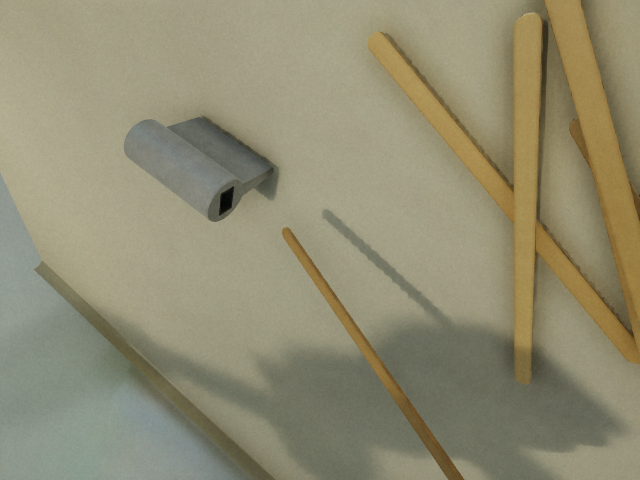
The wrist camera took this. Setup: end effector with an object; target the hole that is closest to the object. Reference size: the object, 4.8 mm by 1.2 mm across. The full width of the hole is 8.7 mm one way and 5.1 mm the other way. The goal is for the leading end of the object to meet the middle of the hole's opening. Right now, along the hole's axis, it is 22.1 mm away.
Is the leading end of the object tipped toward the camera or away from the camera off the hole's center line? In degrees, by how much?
Away, 6 deg
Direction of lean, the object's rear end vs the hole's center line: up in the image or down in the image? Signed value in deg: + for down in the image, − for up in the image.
18
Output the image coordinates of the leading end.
(283, 228)
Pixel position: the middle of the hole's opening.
(226, 201)
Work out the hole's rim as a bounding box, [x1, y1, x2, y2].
[220, 188, 232, 213]
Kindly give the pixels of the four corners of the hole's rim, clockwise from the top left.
(221, 195), (232, 188), (230, 206), (220, 213)
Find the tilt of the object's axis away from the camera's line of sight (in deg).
67 deg
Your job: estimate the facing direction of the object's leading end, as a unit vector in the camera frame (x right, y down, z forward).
[-0.55, -0.77, 0.32]
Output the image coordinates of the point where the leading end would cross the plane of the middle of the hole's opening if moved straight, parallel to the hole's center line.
(232, 191)
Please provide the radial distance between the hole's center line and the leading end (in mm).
3.8 mm
